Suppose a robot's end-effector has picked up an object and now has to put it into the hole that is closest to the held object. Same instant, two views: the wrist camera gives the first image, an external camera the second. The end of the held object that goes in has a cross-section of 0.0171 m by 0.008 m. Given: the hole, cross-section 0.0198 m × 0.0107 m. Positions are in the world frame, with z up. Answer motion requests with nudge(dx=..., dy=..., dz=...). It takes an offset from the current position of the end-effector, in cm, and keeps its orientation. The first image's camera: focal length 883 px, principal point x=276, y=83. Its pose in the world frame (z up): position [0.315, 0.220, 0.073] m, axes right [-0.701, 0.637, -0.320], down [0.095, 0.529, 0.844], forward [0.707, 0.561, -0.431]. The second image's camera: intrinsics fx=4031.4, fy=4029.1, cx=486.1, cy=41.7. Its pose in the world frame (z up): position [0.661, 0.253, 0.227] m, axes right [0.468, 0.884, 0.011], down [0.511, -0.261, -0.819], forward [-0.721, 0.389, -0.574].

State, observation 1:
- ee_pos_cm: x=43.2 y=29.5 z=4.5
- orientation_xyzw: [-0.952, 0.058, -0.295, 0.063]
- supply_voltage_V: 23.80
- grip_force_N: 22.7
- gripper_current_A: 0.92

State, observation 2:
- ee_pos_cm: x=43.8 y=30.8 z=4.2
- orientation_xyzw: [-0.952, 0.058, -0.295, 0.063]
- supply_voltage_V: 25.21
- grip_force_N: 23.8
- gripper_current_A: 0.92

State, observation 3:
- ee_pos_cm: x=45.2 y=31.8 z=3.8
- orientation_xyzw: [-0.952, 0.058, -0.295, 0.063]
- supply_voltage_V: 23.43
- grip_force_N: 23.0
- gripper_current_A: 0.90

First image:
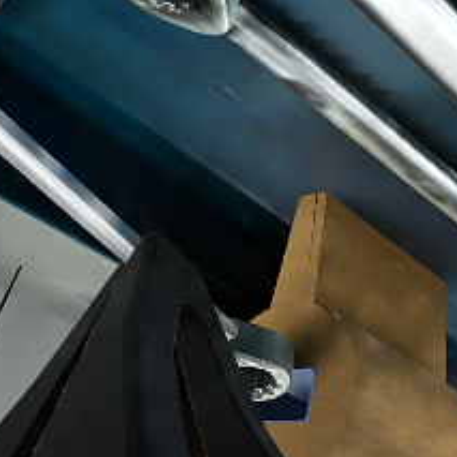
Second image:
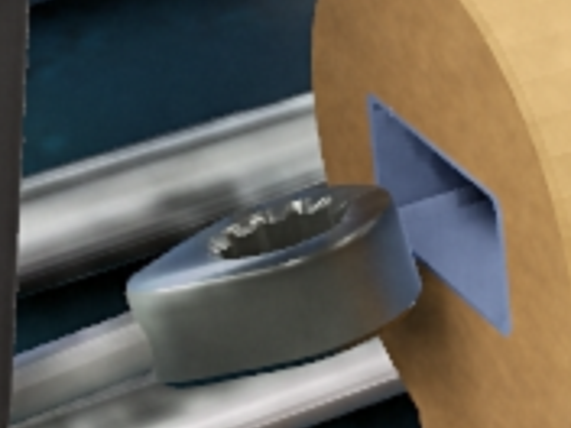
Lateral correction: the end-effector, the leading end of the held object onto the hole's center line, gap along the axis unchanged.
nudge(dx=0.1, dy=0.0, dz=0.2)

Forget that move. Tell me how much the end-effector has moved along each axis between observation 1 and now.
x=2.0 y=2.3 z=-0.7

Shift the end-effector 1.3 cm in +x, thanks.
nudge(dx=1.3, dy=0.0, dz=0.0)
